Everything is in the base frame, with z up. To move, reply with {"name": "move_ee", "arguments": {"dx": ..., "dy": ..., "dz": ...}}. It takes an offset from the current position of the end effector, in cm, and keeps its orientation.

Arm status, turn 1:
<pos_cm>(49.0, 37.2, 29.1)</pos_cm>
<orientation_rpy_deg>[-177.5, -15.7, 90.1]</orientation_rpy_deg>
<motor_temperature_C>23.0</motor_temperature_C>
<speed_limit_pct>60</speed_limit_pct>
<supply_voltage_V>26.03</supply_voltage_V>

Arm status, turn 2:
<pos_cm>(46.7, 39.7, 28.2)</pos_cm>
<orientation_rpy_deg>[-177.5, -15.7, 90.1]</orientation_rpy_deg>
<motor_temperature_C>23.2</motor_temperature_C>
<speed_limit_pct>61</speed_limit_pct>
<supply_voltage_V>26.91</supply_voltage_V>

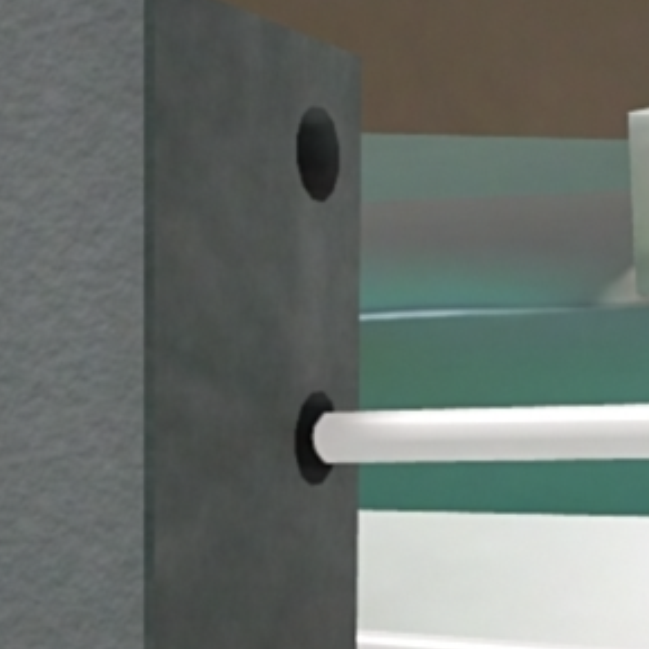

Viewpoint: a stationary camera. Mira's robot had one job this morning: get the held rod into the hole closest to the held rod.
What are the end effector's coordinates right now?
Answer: (46.7, 39.7, 28.2)

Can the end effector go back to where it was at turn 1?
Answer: {"name": "move_ee", "arguments": {"dx": 2.3, "dy": -2.5, "dz": 0.9}}

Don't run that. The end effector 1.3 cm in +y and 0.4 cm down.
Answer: {"name": "move_ee", "arguments": {"dx": 0.0, "dy": 1.3, "dz": -0.4}}
